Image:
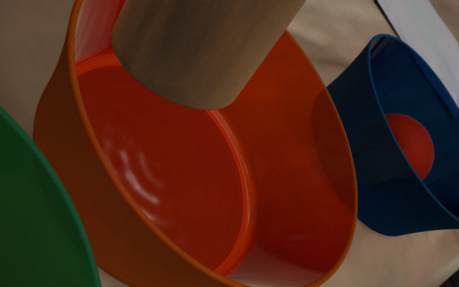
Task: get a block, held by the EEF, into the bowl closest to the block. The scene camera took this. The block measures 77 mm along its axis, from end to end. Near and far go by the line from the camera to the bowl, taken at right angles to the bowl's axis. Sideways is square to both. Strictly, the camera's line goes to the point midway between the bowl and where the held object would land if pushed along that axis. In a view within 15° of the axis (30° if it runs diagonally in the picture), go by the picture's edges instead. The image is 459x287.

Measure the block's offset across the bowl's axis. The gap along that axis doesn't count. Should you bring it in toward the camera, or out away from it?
Out away from it
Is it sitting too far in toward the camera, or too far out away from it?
Too far in toward the camera
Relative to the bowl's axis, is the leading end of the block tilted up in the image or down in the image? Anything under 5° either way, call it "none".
Down
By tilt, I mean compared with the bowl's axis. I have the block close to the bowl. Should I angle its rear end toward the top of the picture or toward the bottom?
Bottom
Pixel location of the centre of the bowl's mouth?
(243, 108)
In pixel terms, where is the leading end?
(176, 62)
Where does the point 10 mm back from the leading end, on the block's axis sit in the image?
(192, 34)
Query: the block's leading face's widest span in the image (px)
140
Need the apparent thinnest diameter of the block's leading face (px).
70
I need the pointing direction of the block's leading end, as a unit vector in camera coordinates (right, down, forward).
[-0.48, 0.67, 0.57]
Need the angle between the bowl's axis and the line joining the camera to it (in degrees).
55
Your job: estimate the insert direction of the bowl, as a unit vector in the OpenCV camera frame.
[-0.66, 0.43, 0.62]
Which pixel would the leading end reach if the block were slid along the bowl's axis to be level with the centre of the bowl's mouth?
(162, 75)
